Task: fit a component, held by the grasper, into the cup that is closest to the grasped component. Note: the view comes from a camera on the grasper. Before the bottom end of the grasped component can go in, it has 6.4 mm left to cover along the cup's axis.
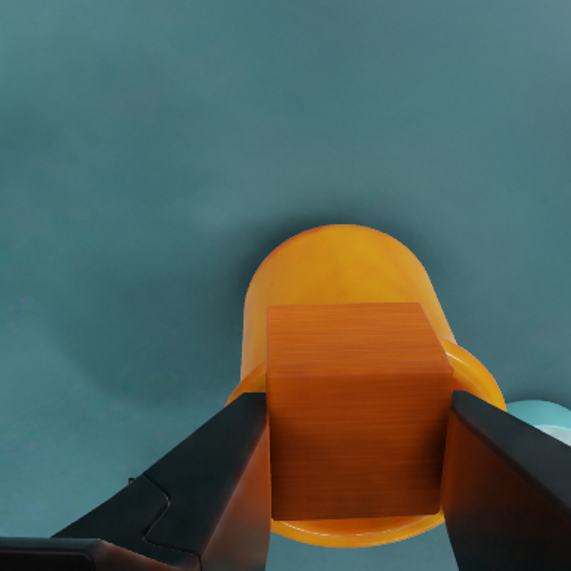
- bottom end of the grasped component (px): (343, 371)
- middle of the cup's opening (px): (364, 458)
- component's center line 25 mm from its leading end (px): (359, 449)
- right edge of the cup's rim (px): (488, 436)
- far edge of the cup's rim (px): (377, 537)
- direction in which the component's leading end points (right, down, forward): [-0.04, -0.48, 0.88]
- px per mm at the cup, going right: 5.0
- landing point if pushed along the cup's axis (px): (340, 349)
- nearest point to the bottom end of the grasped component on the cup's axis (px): (368, 480)

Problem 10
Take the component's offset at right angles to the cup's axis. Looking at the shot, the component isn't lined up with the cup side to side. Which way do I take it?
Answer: Right

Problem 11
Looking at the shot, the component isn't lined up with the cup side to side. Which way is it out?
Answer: Left

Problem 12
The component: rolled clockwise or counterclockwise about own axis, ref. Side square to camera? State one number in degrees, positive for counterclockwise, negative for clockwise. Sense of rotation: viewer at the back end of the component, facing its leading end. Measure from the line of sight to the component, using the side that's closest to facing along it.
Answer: -11

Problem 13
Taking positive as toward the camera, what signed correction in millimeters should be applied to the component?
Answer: -28 mm

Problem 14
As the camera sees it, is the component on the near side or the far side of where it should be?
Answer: the near side

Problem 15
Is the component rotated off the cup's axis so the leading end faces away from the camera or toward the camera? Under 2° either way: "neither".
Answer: away

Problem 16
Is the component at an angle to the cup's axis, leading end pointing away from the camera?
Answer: yes
